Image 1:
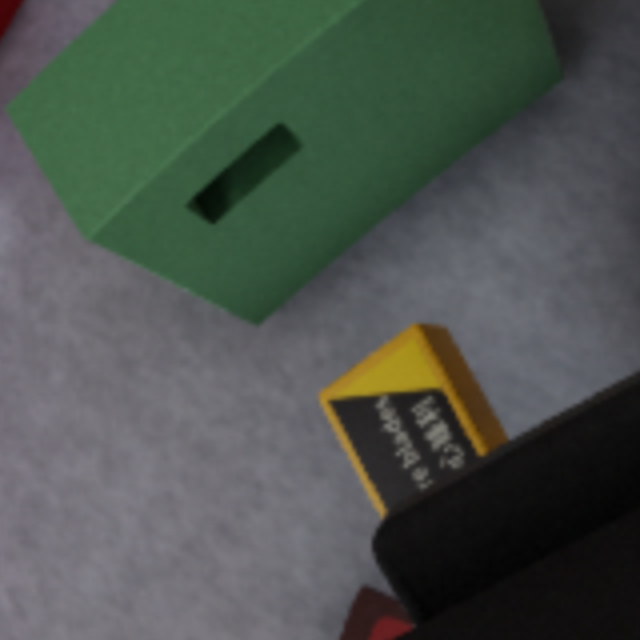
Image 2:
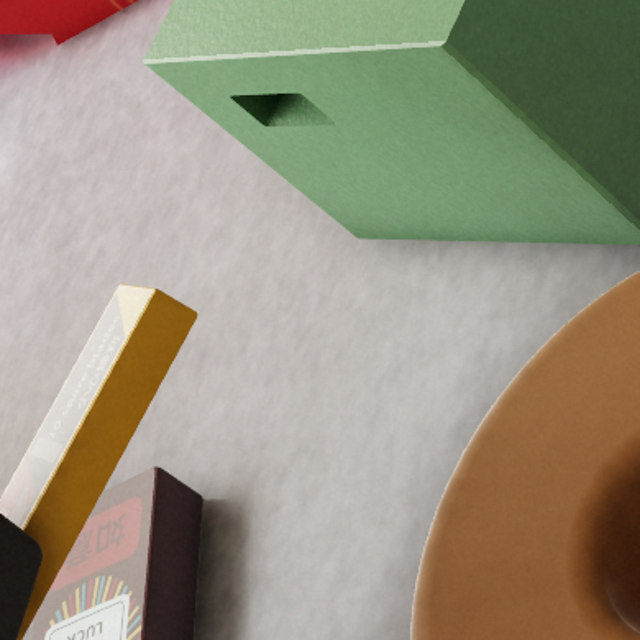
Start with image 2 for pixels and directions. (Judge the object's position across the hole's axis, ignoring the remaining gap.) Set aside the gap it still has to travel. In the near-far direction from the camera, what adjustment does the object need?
Move it farther from the camera.
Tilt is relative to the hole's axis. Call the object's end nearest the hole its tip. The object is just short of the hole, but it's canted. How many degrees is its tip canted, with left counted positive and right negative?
-2°
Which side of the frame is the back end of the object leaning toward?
Left
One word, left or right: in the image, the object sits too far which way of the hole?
left
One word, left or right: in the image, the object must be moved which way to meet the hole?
right
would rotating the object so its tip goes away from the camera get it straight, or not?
yes
